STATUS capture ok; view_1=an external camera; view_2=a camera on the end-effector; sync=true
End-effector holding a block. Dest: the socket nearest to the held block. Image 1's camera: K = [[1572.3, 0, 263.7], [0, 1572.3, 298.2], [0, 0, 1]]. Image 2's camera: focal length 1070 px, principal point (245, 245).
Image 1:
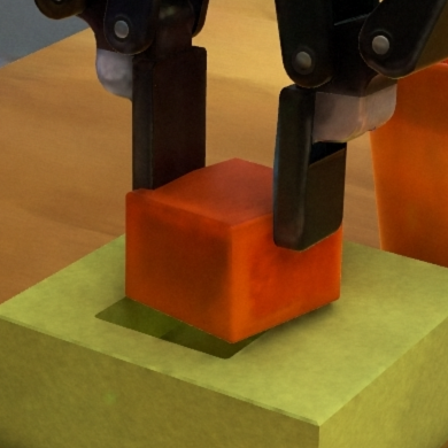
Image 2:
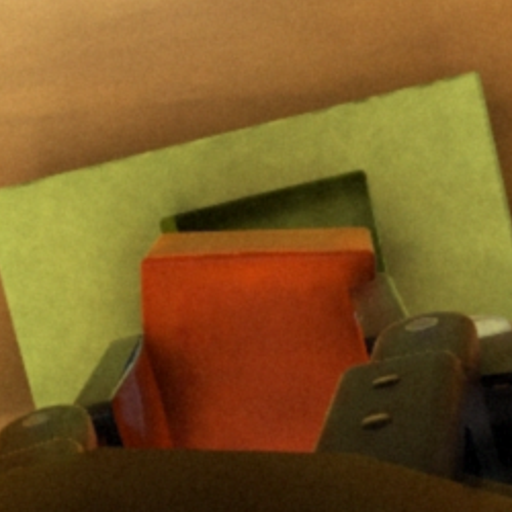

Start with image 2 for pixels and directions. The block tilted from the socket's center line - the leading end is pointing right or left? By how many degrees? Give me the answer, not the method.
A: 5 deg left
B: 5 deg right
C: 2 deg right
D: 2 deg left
D
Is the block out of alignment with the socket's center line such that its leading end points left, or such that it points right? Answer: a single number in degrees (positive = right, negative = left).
-2
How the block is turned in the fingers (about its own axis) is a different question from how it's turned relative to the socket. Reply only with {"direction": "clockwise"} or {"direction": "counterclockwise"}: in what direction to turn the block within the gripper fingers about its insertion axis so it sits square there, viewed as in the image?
{"direction": "counterclockwise"}
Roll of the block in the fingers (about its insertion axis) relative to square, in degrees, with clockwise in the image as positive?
13°
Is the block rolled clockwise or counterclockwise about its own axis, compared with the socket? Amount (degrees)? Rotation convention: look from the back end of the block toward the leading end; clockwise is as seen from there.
clockwise, 12 deg
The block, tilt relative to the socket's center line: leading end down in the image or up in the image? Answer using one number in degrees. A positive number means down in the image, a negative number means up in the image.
-2
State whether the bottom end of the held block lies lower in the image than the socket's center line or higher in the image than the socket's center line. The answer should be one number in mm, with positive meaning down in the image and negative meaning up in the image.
6.1
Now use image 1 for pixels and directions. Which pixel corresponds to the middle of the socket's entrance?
(204, 307)
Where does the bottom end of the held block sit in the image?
(232, 298)
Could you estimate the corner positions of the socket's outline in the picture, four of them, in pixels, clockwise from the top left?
(92, 316), (184, 259), (313, 297), (227, 360)
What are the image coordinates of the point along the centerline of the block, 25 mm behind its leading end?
(232, 200)
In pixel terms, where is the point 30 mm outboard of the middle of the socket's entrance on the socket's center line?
(203, 191)
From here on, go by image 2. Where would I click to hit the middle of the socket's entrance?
(284, 295)
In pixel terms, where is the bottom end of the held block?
(266, 330)
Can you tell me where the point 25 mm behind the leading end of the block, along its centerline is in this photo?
(261, 366)
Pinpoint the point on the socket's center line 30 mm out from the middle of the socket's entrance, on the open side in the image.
(275, 327)
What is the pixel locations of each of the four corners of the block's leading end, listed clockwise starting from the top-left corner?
(158, 231), (369, 226), (372, 426), (166, 429)
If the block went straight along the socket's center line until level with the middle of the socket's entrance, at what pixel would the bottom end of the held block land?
(266, 328)
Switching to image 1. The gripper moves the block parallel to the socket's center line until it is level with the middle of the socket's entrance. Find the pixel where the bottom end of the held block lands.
(232, 303)
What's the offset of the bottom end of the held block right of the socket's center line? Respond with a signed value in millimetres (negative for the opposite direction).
6.7
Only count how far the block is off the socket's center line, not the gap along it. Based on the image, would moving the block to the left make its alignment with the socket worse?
No
